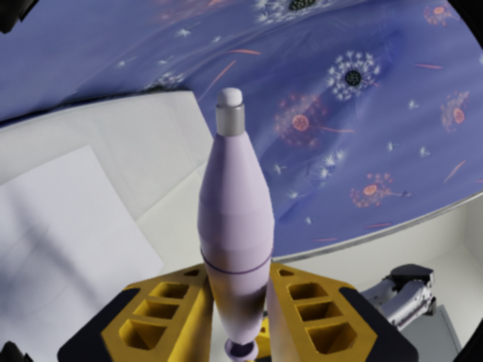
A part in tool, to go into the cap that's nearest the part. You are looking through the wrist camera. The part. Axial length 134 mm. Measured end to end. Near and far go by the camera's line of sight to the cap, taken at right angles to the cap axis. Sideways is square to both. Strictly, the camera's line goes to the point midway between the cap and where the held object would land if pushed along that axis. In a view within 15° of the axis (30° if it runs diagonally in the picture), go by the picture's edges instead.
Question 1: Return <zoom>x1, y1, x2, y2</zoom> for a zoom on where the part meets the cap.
<zoom>160, 242, 280, 362</zoom>
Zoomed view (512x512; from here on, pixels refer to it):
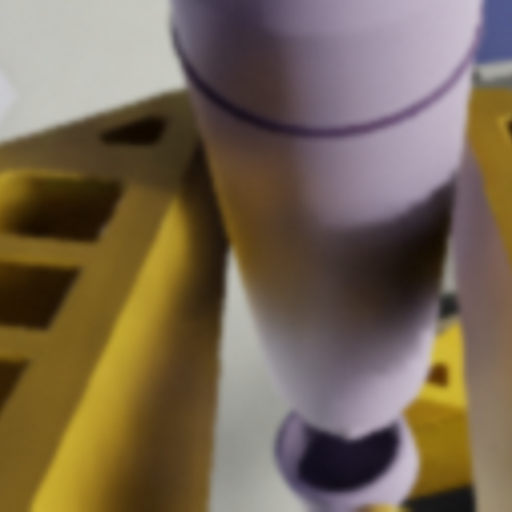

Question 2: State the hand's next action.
Swing the part's rear end 5 degrees left and 13 degrees farther from the camera, pivoting on its leading end. Shift the part 4.8 mm left. Then push it straight in.
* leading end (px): (350, 387)
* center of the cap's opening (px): (339, 441)
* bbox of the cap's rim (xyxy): [282, 393, 398, 492]
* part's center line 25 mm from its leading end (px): (346, 330)
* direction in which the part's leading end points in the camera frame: [0.02, 0.83, 0.56]
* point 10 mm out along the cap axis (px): (327, 416)
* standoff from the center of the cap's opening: 15.5 mm
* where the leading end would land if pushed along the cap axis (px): (367, 428)
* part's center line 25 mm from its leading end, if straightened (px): (315, 301)
